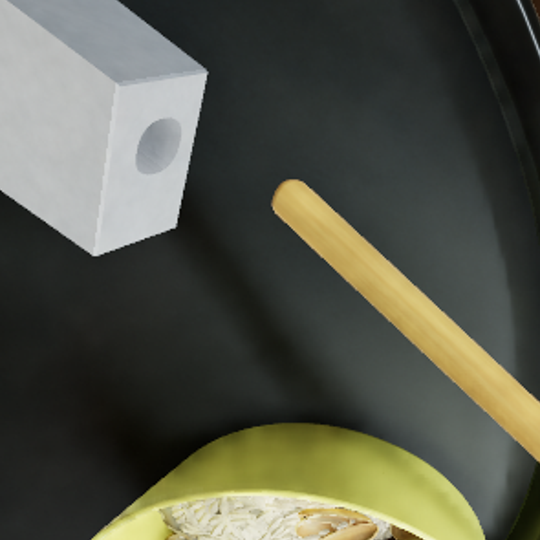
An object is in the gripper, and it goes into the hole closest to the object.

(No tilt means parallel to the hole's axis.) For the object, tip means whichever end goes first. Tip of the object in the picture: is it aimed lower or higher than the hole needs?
higher
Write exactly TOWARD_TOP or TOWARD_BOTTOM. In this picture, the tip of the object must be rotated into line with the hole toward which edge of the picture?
TOWARD_BOTTOM
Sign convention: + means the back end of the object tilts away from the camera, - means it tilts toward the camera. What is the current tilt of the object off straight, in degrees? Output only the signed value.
-7.7
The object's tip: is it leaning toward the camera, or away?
away
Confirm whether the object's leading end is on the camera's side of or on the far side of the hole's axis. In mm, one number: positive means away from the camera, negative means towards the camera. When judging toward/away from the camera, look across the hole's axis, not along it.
-2.9
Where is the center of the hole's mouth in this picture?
(159, 146)
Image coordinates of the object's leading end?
(284, 193)
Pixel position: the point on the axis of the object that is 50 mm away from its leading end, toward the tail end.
(497, 393)
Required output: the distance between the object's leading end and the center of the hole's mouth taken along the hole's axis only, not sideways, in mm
21.8 mm
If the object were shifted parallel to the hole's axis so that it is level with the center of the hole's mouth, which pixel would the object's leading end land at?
(171, 107)
